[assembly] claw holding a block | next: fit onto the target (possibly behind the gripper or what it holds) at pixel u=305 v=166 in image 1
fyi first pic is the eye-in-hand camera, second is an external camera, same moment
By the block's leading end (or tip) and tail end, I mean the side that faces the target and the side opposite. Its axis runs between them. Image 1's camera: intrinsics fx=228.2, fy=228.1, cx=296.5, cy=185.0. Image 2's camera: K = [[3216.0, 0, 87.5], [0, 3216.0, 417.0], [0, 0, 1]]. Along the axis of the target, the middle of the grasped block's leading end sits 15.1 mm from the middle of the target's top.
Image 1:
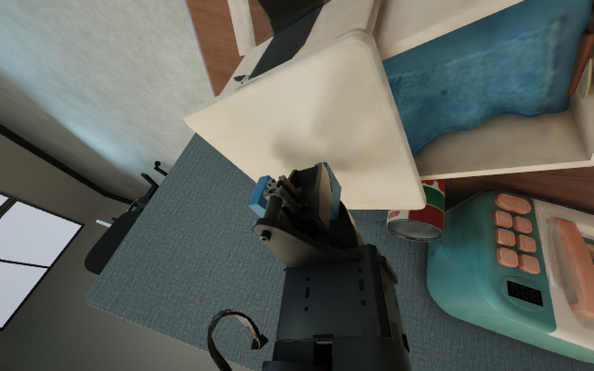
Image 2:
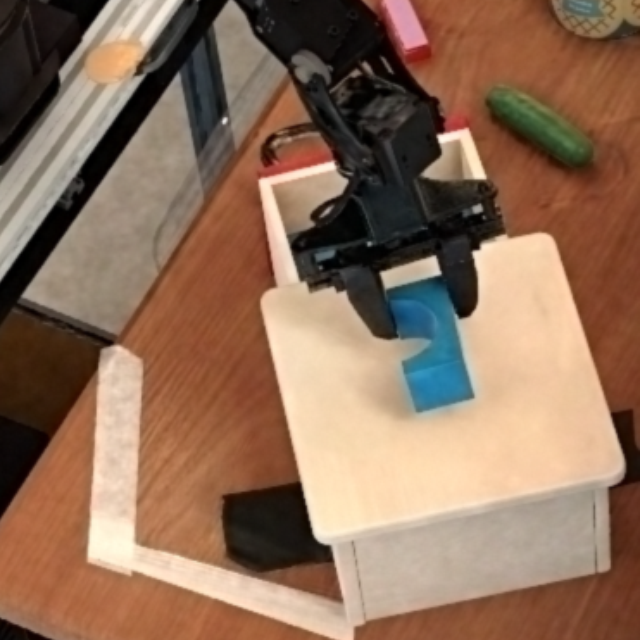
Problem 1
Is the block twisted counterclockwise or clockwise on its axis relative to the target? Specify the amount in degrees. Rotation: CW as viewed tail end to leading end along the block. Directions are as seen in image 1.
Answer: Clockwise, 2°
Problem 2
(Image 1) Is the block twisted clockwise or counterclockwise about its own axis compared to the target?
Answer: Clockwise
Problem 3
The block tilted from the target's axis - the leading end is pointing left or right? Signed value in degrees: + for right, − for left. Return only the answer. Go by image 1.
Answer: -2
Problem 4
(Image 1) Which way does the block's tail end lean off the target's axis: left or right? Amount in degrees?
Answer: Right, 2°
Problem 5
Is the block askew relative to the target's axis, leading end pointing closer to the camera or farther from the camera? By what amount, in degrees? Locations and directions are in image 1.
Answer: Farther, 11°
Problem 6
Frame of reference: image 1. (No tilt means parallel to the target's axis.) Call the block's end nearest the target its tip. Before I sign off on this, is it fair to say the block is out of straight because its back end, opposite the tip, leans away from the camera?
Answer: No
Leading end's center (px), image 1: x=299, y=182
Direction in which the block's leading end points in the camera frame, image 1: [0.22, -0.76, 0.61]
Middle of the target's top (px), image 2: x=437, y=378
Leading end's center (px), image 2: x=436, y=362
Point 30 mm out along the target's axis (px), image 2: x=434, y=343
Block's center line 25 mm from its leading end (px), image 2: x=425, y=328
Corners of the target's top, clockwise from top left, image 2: x=258, y=289, x=553, y=226, x=627, y=472, x=315, y=538
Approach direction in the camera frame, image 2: [0.15, 0.56, 0.82]
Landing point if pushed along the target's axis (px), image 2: x=437, y=380
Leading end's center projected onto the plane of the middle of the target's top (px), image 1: x=304, y=166
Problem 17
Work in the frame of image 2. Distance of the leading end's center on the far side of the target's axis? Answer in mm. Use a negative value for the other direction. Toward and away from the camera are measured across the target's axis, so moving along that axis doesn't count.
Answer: -1.2
